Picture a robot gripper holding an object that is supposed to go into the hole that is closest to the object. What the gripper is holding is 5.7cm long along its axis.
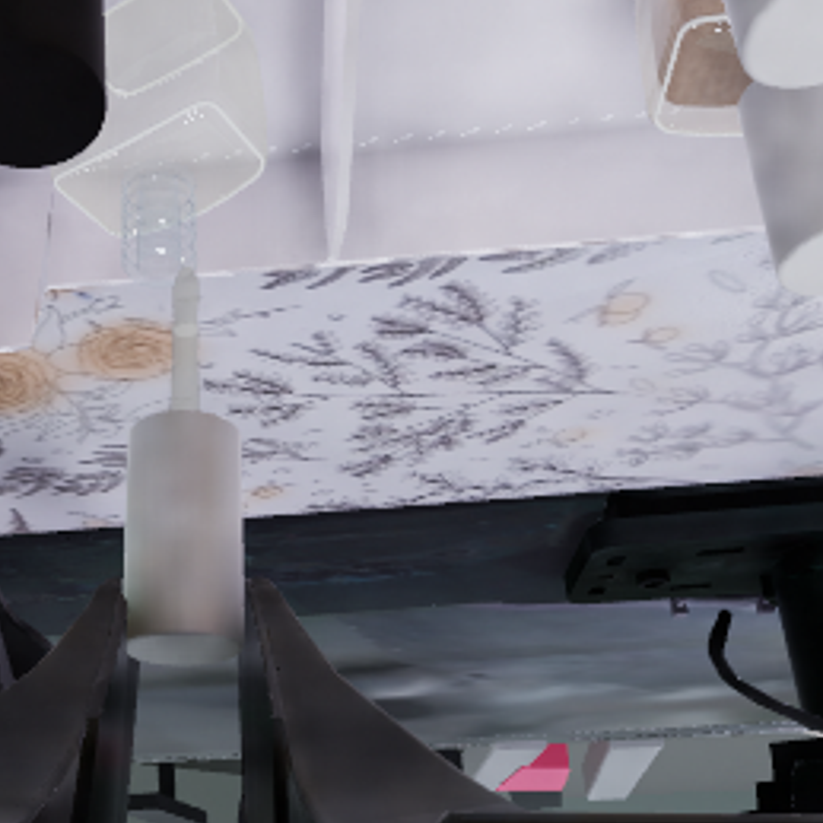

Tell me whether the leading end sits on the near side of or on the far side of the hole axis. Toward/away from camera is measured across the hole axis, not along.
near side

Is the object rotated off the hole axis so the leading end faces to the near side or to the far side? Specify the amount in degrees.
1° to the far side

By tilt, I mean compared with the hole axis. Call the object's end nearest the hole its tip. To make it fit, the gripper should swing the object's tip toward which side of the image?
Left

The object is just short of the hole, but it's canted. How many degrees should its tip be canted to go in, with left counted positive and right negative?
+2°
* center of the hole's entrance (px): (159, 268)
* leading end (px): (186, 271)
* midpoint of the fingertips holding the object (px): (182, 565)
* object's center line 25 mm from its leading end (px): (184, 423)
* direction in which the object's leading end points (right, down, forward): [0.01, -0.93, 0.36]
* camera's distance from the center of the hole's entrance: 16.4 cm
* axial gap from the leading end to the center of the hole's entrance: 2.8 mm
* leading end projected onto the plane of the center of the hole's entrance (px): (185, 255)
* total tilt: 2°
